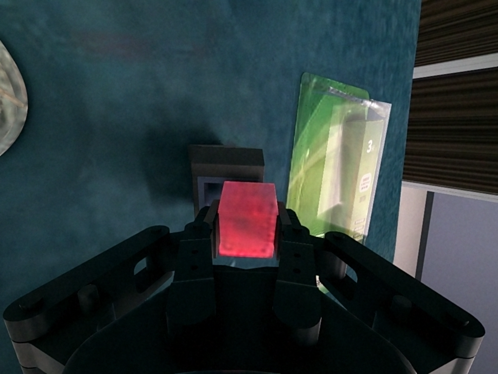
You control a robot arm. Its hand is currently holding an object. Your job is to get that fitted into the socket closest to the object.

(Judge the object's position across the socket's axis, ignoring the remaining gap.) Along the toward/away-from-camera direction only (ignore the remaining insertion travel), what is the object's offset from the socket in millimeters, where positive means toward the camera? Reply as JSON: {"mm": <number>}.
{"mm": 6.9}
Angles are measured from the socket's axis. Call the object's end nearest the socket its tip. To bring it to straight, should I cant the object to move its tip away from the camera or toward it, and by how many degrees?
Tip away from the camera, 6°
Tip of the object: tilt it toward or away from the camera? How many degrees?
Away, 6°
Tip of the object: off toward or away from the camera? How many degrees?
Toward, 6°
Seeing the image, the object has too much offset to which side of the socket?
The right
